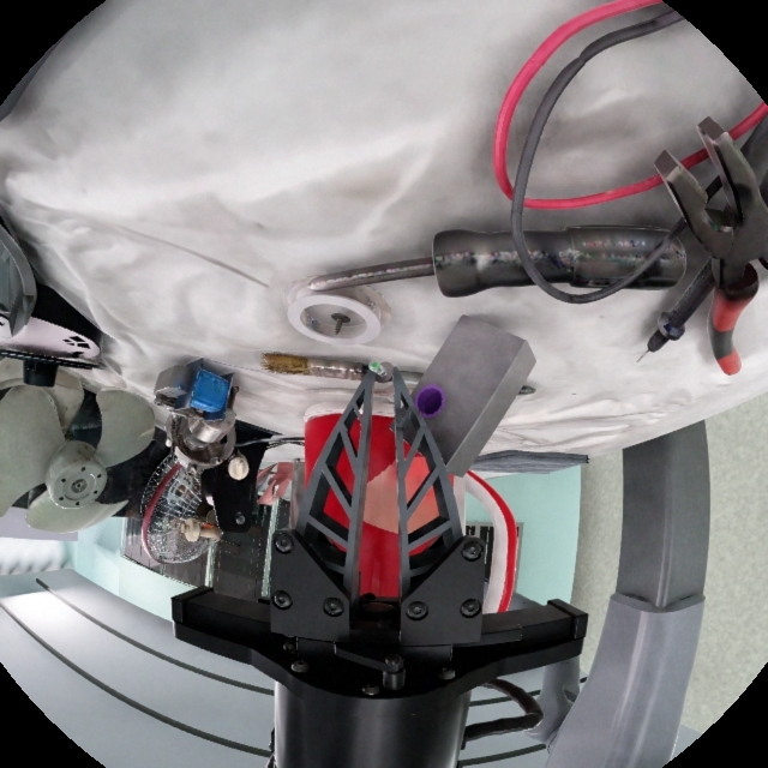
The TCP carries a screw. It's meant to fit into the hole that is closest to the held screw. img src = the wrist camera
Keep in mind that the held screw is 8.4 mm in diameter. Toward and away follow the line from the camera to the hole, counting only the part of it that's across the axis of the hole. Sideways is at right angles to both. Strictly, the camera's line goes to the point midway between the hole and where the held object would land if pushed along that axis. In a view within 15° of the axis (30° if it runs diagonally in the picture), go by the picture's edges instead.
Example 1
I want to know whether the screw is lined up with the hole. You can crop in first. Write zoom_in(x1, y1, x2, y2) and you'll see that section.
zoom_in(350, 330, 470, 450)
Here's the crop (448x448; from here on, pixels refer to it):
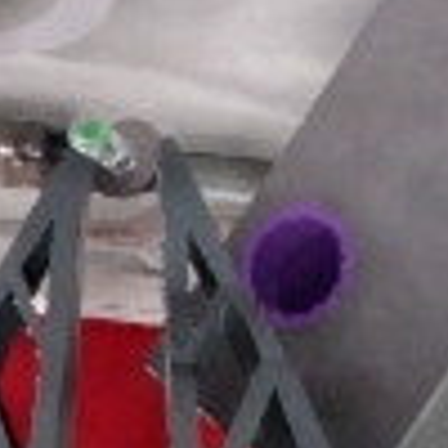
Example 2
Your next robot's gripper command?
Swing the screw's tail end 3° away from the viewer, pivoting on its leading end. Move the screw 5 mm toward the viewer. Then guide it straight in.
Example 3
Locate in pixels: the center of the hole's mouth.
[295, 265]
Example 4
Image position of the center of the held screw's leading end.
[136, 165]
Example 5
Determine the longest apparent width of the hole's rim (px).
105
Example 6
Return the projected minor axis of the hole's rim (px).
86
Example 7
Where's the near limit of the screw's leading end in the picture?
[163, 183]
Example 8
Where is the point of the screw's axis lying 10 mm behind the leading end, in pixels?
[78, 127]
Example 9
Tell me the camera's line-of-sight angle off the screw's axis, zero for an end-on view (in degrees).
39
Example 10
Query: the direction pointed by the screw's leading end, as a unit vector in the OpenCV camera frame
[0.54, 0.32, 0.78]
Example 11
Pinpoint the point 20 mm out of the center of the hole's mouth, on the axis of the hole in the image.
[199, 203]
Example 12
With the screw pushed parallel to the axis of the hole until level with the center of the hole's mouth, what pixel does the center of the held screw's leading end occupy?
[261, 245]
